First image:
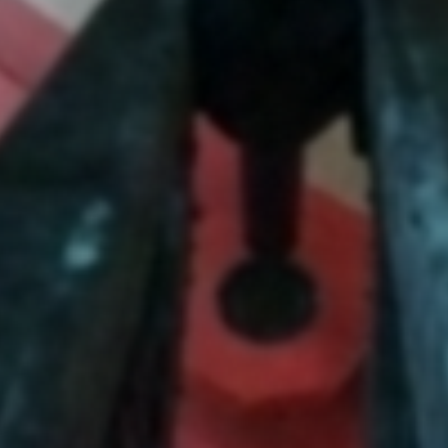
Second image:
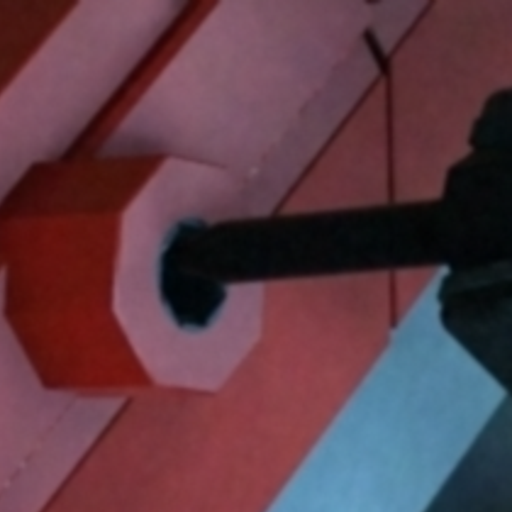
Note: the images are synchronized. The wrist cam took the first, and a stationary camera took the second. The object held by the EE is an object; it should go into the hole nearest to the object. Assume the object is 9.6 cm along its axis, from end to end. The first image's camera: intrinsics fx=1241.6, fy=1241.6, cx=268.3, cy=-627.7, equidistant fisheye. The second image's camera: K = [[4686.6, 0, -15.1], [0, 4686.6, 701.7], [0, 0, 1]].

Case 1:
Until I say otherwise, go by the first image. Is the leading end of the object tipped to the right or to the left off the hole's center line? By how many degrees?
Right, 1°

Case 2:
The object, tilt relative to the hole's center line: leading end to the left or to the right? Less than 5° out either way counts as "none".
none

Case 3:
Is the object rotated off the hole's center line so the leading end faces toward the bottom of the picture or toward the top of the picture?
Down

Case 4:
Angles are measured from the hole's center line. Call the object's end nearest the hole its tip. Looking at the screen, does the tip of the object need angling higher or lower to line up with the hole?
Higher

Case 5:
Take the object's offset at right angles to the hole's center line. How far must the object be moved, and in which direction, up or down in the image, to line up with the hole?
4.4 mm down

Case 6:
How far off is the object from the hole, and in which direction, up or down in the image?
4.4 mm up
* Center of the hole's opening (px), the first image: (267, 299)
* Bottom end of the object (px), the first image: (270, 256)
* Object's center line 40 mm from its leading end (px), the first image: (272, 70)
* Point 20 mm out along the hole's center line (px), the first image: (270, 254)
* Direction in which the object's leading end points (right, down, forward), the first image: [0.00, 0.89, 0.45]
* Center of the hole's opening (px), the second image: (192, 275)
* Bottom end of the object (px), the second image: (182, 256)
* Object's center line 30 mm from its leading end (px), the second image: (410, 235)
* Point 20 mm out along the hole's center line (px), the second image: (360, 268)
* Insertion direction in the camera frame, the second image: [-0.74, -0.03, 0.67]
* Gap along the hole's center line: 2.3 mm
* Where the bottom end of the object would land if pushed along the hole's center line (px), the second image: (164, 257)
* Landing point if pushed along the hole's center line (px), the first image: (270, 261)

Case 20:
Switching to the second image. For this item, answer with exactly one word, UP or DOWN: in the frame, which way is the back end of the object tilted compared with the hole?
UP

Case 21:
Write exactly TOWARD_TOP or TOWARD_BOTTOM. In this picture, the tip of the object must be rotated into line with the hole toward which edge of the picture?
TOWARD_TOP
